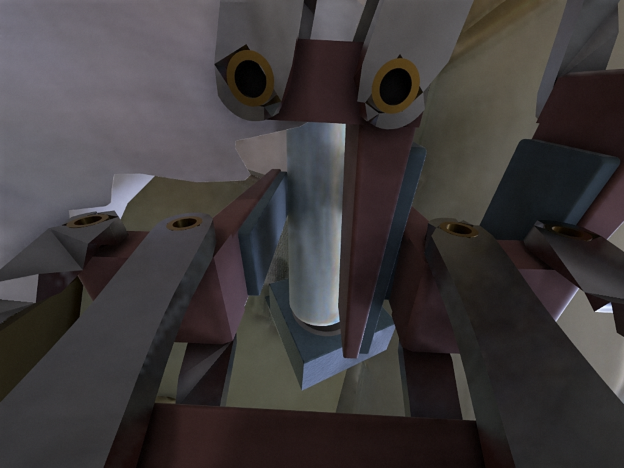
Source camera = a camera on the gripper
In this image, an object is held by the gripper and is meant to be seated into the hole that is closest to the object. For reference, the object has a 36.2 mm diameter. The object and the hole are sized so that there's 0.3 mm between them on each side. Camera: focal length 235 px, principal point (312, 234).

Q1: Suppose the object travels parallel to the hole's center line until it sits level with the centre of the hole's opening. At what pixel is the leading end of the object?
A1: (318, 318)
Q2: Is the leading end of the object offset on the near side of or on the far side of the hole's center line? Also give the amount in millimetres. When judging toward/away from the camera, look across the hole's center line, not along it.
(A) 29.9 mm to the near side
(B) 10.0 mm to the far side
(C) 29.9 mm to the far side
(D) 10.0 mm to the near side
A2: D
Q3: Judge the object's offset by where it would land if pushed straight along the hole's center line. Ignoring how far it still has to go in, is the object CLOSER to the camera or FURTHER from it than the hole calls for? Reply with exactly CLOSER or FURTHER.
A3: CLOSER
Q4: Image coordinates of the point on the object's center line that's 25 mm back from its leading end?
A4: (320, 268)
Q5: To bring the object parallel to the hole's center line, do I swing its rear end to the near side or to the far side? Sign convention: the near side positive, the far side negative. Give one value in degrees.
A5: +9
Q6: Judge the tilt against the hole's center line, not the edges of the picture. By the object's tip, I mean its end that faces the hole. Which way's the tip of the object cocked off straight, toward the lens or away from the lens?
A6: Toward
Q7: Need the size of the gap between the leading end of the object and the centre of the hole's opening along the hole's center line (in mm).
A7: 12.4
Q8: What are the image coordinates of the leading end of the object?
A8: (320, 304)
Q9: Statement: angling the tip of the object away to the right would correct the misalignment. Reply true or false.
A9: false
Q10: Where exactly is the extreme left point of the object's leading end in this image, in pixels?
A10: (291, 302)
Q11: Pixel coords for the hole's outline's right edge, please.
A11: (352, 310)
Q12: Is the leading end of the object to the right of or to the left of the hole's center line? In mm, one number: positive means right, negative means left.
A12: -2.5
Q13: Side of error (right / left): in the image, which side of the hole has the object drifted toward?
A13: Left
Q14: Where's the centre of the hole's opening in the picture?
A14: (324, 306)
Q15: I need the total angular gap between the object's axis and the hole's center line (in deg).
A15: 11
